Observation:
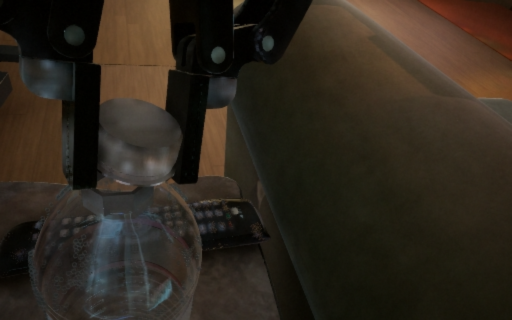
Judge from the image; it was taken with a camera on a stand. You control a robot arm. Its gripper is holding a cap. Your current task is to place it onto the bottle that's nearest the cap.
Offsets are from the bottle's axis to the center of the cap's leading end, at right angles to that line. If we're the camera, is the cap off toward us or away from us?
away from us
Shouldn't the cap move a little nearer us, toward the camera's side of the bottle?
Yes
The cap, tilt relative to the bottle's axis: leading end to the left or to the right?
Left
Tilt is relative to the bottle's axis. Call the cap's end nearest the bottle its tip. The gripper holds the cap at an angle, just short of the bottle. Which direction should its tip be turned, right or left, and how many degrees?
Right, 15 degrees
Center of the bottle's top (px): (117, 171)
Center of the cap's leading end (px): (132, 155)
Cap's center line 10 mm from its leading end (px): (140, 132)
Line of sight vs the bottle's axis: 48°
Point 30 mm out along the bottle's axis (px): (112, 95)
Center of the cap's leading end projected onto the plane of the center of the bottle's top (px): (133, 168)
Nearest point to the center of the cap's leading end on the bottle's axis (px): (116, 158)
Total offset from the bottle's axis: 5.3 mm
